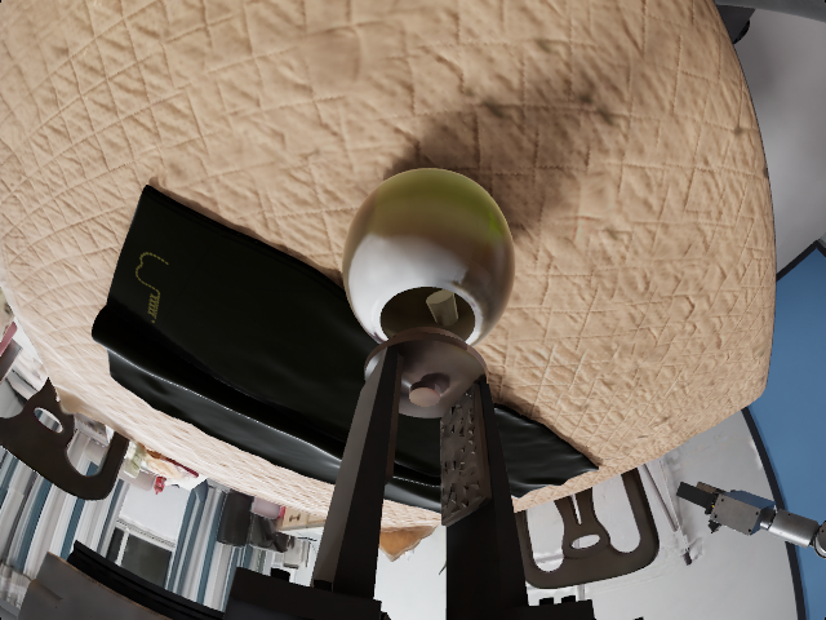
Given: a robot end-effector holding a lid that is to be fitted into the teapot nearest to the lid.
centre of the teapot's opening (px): (427, 323)
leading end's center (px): (426, 361)
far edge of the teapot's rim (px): (426, 354)
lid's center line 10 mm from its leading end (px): (425, 381)
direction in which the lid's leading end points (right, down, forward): [0.07, -0.62, 0.78]
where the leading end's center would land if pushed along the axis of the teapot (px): (427, 328)
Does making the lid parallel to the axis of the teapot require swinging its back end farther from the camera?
yes
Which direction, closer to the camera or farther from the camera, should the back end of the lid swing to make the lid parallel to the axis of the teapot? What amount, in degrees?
5 degrees farther
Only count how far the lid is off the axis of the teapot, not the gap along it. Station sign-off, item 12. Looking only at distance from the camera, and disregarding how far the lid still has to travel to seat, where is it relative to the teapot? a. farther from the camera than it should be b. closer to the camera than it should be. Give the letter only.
a
